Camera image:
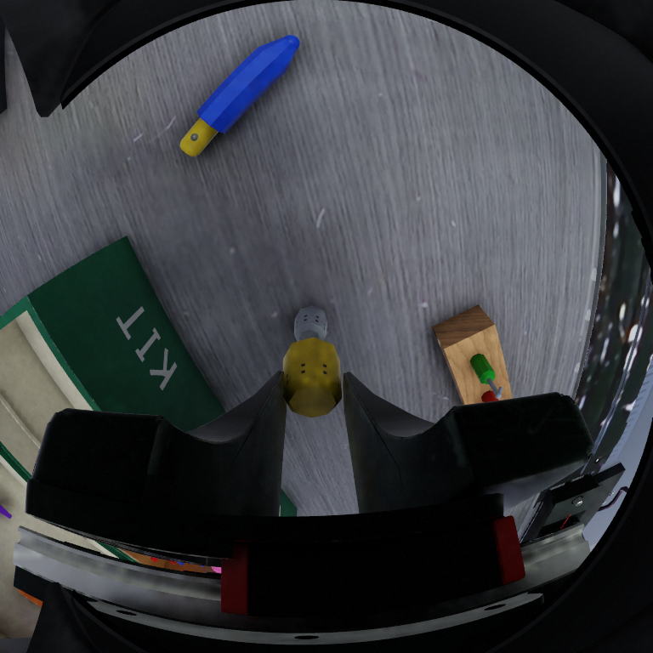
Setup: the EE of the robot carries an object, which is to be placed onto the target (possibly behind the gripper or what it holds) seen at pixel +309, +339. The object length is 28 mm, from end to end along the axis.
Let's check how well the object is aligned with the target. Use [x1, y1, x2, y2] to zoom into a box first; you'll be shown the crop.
[240, 290, 380, 430]
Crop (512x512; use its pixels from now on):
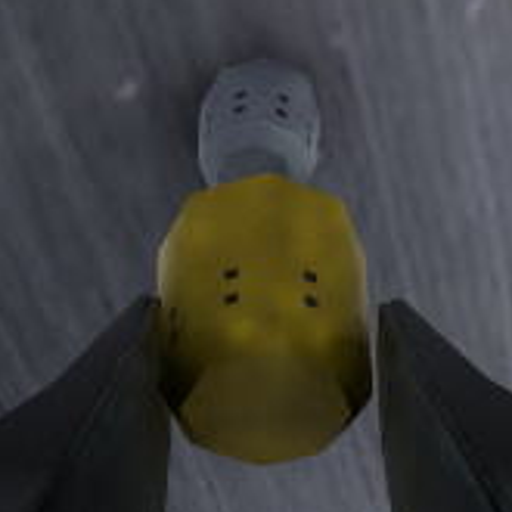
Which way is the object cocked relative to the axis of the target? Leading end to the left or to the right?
Left
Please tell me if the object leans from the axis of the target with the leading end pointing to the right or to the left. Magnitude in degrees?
Left, 4 degrees
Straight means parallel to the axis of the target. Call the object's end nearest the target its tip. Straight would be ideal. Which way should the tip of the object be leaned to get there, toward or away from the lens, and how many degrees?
Away from the lens, 5°
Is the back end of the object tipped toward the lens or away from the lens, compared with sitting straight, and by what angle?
Away from the lens, 5°
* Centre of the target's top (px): (254, 179)
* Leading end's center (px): (262, 254)
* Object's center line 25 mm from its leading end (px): (265, 392)
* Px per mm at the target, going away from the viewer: 6.0
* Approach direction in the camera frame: [0.01, -0.49, 0.87]
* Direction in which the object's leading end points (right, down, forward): [-0.05, -0.56, 0.83]
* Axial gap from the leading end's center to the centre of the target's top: 18.4 mm
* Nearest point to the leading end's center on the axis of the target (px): (247, 252)
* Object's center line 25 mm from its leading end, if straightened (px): (253, 379)
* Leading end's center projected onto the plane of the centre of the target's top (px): (267, 180)
